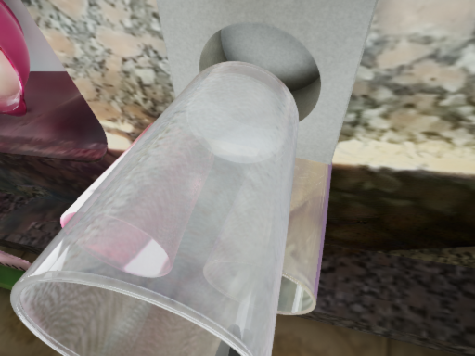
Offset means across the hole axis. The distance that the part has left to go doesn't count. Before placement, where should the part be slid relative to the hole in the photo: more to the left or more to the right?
It should be slid more to the right.

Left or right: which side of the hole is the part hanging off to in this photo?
left

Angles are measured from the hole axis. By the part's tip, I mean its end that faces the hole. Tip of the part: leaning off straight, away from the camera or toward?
Away

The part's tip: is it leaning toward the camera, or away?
away

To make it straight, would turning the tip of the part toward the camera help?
Yes

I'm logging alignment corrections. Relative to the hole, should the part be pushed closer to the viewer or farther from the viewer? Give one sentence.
It should be pushed closer to the viewer.
